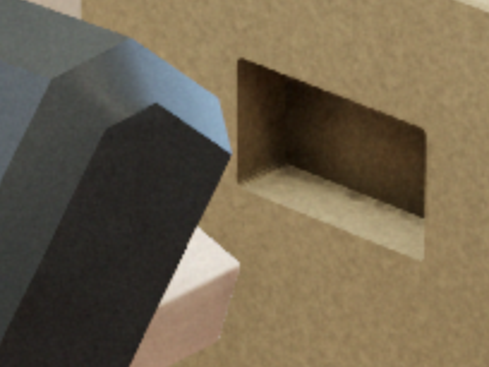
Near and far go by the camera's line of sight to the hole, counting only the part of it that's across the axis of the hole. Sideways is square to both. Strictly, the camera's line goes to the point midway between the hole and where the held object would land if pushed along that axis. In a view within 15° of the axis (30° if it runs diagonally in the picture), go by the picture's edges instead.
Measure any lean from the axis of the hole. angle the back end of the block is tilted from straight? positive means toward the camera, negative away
-2°

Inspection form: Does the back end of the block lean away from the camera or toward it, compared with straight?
The back end leans 2° away from the camera.

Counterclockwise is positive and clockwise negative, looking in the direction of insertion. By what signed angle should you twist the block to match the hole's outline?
+19°

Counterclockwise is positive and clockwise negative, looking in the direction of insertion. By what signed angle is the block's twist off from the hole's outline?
-19°

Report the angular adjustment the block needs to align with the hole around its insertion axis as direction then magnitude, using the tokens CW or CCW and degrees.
CCW 19
